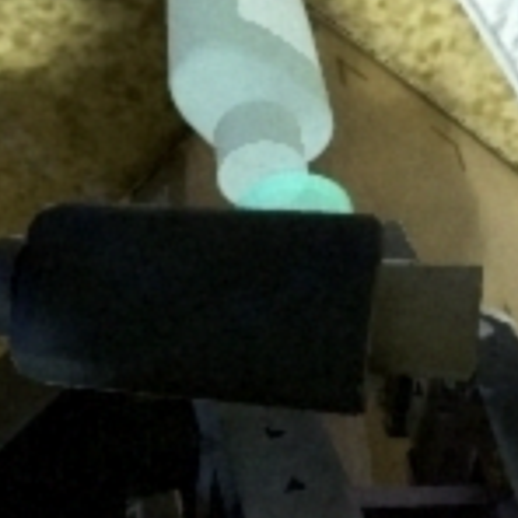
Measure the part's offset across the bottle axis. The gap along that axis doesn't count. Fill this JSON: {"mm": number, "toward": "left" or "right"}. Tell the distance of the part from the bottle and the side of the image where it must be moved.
{"mm": 4, "toward": "left"}
